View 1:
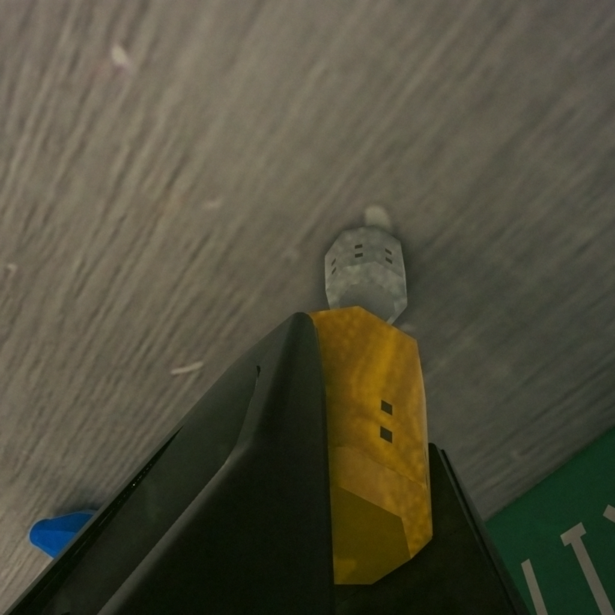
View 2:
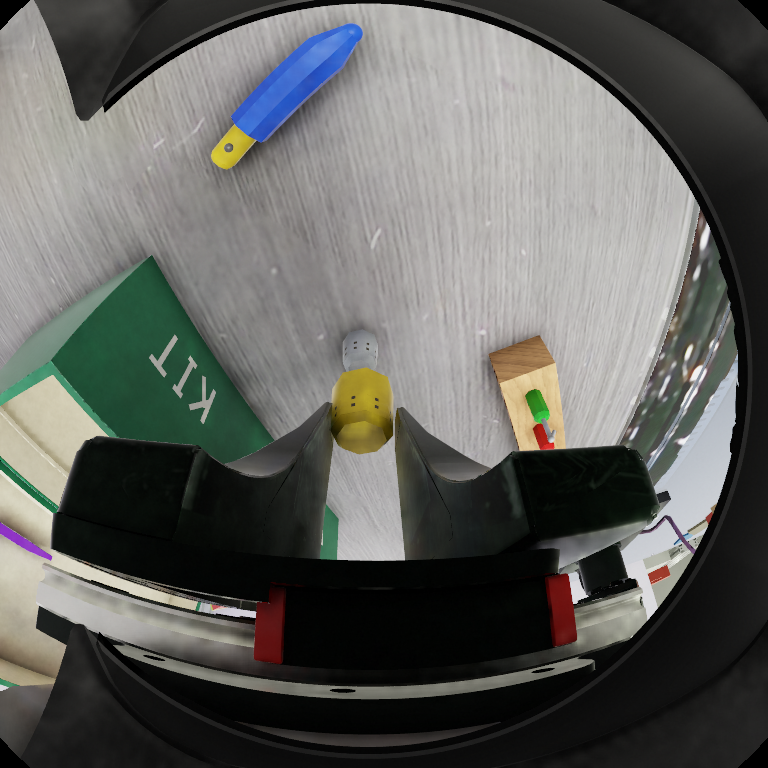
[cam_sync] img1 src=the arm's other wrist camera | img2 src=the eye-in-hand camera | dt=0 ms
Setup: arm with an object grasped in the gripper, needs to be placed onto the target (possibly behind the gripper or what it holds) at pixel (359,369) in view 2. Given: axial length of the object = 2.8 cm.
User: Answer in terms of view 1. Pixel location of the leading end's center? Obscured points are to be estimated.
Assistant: [341, 374]
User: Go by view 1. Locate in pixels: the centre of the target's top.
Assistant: [366, 306]
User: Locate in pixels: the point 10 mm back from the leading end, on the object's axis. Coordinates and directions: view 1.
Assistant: [336, 420]
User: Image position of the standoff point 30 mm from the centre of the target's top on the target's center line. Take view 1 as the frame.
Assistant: [371, 412]
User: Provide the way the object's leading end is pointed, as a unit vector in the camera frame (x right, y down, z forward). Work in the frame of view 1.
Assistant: [0.13, -0.54, 0.83]
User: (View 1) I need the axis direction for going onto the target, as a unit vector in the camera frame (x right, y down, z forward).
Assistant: [0.09, -0.50, 0.86]
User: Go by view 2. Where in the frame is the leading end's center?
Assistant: [362, 391]
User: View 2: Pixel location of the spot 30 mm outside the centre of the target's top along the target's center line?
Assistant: [358, 414]
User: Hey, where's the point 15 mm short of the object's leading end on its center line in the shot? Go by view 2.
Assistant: [362, 415]
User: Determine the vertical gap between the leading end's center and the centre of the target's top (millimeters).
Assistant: 20.0
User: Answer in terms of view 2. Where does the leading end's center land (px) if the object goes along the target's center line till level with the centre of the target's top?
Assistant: [363, 362]
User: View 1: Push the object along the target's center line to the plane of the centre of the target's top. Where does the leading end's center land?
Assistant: [344, 311]
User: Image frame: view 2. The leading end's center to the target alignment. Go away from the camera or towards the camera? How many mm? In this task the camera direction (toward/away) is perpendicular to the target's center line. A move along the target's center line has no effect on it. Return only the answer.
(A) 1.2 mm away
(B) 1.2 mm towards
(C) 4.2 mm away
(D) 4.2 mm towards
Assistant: C
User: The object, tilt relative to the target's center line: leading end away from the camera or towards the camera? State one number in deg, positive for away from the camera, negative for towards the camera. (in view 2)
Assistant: +4
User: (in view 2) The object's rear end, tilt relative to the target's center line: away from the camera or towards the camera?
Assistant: towards
